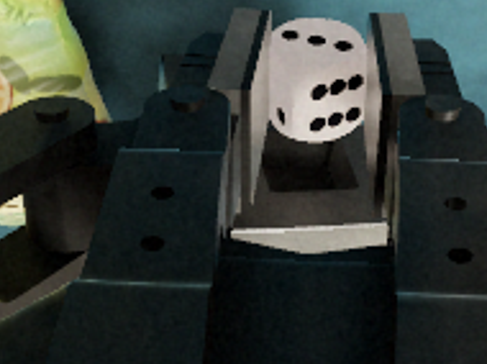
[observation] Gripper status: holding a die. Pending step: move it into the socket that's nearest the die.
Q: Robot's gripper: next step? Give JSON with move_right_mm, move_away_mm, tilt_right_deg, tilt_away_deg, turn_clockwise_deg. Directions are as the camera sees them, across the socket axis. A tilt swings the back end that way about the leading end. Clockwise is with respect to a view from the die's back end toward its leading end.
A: {"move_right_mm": 0.3, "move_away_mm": -2.3, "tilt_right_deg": 8, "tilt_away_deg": 1, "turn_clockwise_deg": 13}
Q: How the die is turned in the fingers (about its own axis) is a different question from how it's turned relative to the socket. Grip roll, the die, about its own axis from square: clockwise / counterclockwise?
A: Counterclockwise
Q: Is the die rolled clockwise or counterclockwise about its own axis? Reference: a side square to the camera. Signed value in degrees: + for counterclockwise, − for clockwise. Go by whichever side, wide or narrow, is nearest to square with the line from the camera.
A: 28.1
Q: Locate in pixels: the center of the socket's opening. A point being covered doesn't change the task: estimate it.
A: [305, 159]
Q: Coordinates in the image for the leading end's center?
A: [313, 115]
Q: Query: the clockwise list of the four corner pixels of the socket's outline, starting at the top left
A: [252, 131], [336, 129], [360, 188], [269, 192]
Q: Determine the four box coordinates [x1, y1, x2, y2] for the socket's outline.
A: [252, 129, 360, 192]
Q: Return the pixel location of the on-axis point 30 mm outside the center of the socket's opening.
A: [332, 38]
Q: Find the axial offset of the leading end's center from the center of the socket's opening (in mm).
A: 9.8 mm
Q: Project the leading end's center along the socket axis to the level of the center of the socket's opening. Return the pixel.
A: [305, 152]
